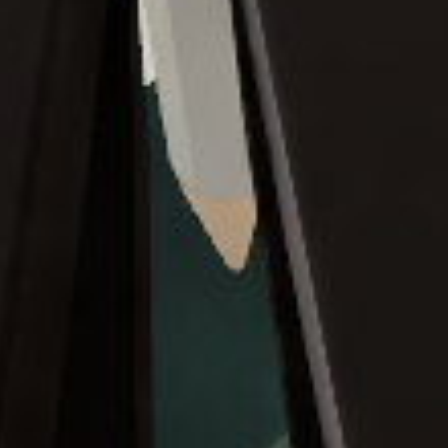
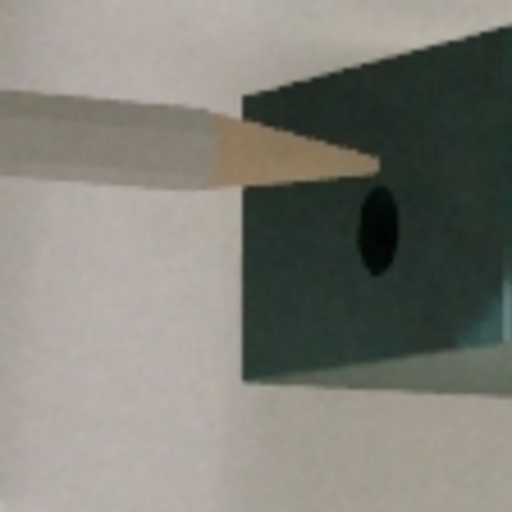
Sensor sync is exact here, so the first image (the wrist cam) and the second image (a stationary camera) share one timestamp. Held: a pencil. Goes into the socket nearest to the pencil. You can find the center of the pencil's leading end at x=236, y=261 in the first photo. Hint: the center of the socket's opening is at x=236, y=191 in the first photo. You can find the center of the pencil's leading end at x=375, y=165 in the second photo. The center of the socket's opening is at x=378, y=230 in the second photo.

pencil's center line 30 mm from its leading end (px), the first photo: x=202, y=26
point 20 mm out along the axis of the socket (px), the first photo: x=211, y=40
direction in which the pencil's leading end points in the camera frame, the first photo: [0.11, 0.57, 0.81]
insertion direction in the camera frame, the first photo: [0.12, 0.57, 0.81]
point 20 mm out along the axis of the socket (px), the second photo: x=132, y=212
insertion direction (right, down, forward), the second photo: [0.85, -0.01, 0.53]
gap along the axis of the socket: 2.5 mm
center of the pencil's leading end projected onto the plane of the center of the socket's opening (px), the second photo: x=406, y=168
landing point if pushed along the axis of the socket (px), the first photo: x=239, y=279

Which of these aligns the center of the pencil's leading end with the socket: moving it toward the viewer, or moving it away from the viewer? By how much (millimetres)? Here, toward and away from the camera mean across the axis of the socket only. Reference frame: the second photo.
away, 4.0 mm

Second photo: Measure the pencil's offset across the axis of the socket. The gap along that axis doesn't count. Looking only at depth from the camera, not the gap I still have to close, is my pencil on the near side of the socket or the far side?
It's on the near side.

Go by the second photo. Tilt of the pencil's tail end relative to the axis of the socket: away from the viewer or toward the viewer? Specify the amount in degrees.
away, 1 degree
